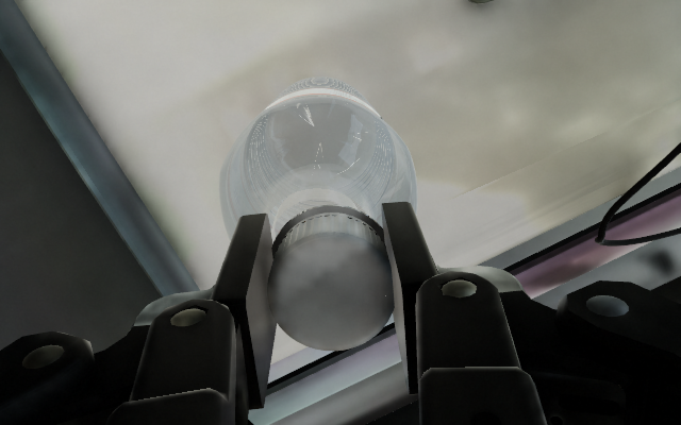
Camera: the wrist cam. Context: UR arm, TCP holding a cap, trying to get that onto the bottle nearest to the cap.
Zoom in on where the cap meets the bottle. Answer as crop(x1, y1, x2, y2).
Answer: crop(200, 170, 430, 400)
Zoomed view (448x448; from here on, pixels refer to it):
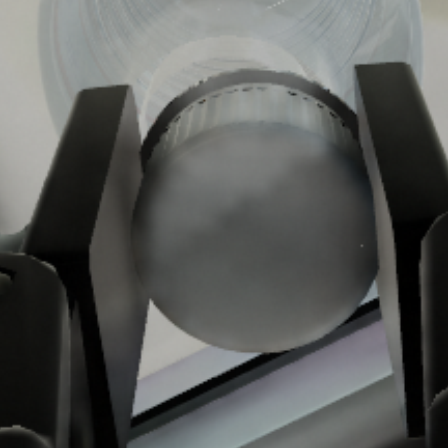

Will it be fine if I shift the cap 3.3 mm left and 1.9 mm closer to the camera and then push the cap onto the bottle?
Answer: Yes. It's already straight, so go ahead.
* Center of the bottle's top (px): (229, 147)
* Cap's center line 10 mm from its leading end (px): (257, 218)
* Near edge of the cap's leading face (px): (258, 66)
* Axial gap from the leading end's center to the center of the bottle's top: 6.9 mm
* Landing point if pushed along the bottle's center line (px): (256, 162)
